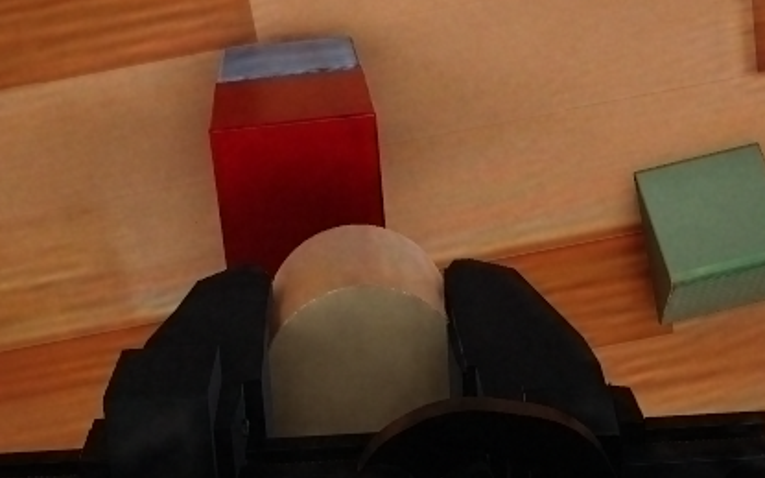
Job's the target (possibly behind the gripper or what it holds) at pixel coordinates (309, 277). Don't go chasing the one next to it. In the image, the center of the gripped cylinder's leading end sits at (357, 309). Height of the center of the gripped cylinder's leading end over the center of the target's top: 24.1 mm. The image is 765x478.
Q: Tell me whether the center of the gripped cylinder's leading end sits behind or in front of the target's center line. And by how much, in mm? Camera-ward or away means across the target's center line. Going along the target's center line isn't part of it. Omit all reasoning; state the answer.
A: in front, 4.0 mm
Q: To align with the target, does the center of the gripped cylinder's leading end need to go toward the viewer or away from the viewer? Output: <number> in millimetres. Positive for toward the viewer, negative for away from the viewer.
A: -4.0
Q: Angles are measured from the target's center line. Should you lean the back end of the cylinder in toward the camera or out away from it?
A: away
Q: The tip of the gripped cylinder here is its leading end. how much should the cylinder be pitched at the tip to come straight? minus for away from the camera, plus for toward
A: +5°
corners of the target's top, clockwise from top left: (206, 130), (376, 111), (403, 412), (247, 431)
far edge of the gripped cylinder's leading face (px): (368, 392)
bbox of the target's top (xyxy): [206, 111, 403, 431]
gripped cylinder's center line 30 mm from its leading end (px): (373, 383)
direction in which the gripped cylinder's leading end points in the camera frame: [-0.06, -0.21, 0.98]
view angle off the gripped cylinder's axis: 20 degrees
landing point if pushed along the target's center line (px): (347, 251)
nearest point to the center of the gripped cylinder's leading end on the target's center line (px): (314, 337)
